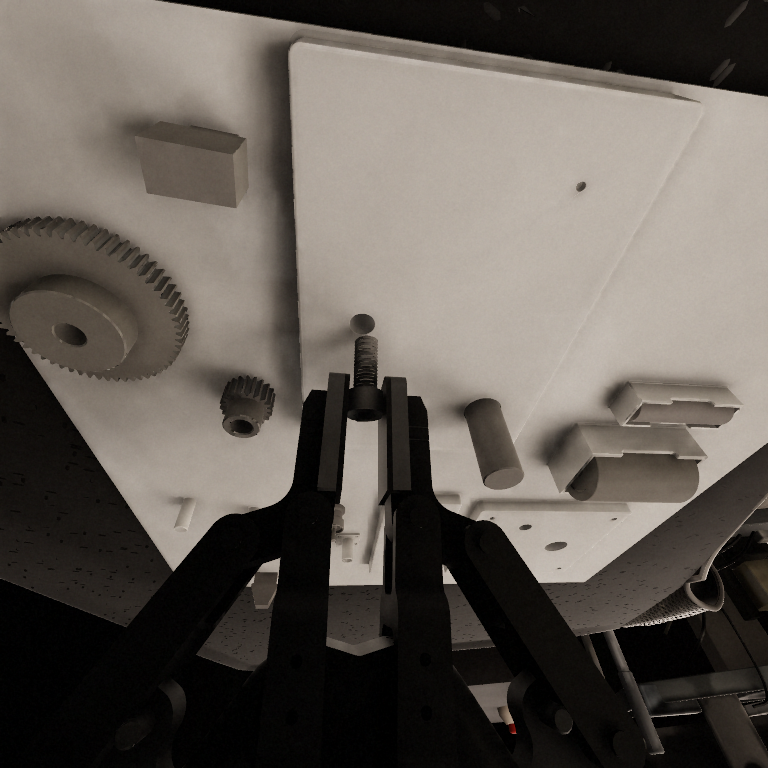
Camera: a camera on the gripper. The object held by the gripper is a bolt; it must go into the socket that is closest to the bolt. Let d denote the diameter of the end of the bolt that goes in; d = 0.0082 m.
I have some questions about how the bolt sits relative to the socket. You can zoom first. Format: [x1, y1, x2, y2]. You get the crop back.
[310, 290, 450, 430]
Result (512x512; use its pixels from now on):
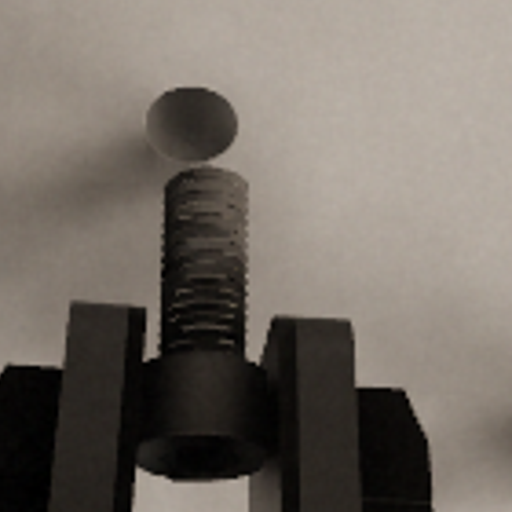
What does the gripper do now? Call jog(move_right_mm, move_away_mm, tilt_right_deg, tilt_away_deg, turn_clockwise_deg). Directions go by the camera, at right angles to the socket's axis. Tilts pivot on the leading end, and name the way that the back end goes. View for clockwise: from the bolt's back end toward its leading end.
jog(-1.4, -3.2, 3, -21, 0)
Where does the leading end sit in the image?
(206, 187)
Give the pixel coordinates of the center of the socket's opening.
(190, 126)
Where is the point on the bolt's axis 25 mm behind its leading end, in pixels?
(200, 426)
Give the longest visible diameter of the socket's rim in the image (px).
91 px
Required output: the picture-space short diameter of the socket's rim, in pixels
74 px
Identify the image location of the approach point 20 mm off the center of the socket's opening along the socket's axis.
(193, 258)
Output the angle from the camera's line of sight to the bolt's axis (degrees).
59.5°
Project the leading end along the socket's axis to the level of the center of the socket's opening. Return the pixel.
(205, 152)
